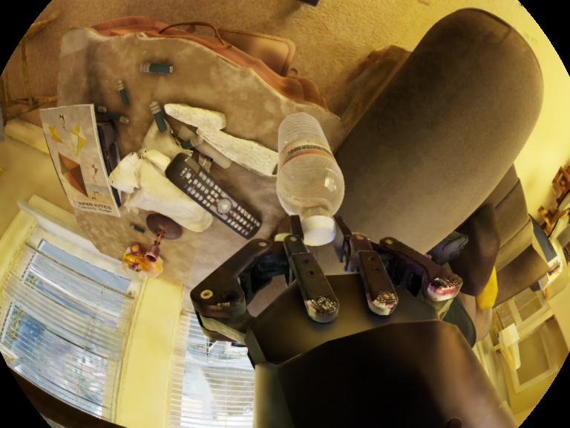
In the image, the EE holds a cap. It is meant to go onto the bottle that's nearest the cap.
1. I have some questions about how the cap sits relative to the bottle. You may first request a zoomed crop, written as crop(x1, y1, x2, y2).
crop(260, 170, 360, 270)
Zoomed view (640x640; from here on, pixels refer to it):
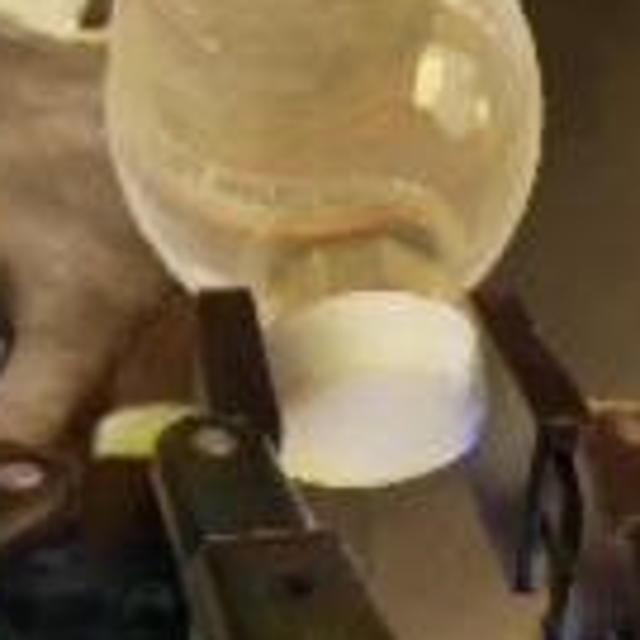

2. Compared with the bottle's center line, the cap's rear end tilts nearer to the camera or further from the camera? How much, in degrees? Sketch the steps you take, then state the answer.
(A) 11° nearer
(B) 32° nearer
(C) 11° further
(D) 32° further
If it were straight, the cap would be seen about 48° from end-on
It's seen about 59° from end-on
Its rear end leans 59 - 48 = 11° further from the camera, so its leading end points nearer to the camera
Answer: C

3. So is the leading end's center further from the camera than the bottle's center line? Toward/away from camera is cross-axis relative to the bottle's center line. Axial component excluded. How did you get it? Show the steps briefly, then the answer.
Leading end at (362, 357), bottle at (365, 343)
Gap along the axis ≈ 3.6 mm
Pushed straight on, it lands at (359, 336)
Its miss has a component of 8.7 px nearer to the camera
Scale that way ≈ 5.47 px/mm
Offset = 8.7 / 5.47 = 1.6 mm
Answer: No
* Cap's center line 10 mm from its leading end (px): (370, 430)
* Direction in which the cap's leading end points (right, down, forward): [-0.02, -0.82, 0.57]
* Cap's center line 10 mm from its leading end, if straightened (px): (373, 421)
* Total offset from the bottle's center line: 1.7 mm
